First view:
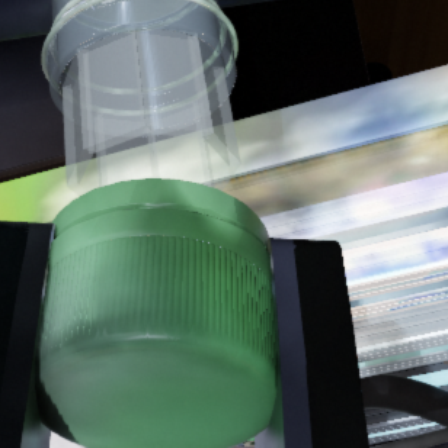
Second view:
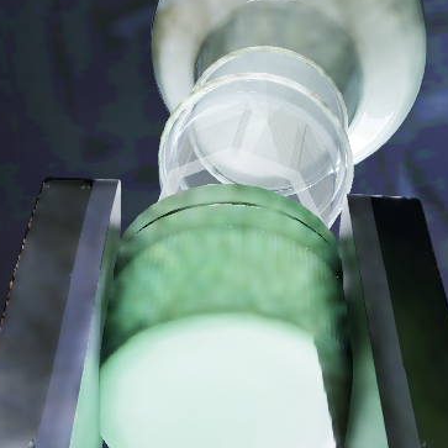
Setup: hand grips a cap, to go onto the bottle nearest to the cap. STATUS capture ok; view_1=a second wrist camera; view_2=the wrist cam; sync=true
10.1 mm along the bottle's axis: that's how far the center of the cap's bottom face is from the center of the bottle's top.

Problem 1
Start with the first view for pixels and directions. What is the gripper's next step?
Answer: Swing the cap's rear end 6° to the right and 9° away from the viewer, pivoting on its leading end. Then push it straight on.
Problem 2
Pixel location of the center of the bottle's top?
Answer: (153, 175)
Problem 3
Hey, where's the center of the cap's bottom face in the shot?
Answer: (158, 249)
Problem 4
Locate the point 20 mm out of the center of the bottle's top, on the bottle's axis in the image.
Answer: (171, 336)
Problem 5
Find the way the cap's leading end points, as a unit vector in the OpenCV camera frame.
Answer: [0.02, -0.70, 0.71]
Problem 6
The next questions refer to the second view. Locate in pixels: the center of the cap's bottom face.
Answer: (228, 279)
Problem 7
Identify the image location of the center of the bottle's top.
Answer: (237, 229)
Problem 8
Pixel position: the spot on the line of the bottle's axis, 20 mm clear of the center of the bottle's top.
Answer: (210, 325)
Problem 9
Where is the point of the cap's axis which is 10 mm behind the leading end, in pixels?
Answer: (226, 345)
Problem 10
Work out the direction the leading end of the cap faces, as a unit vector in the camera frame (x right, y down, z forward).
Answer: [0.03, -0.49, 0.87]
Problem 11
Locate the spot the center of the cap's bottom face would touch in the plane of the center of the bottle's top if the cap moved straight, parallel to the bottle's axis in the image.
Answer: (240, 234)
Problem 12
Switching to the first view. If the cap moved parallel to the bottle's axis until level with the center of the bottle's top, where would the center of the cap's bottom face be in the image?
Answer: (149, 172)
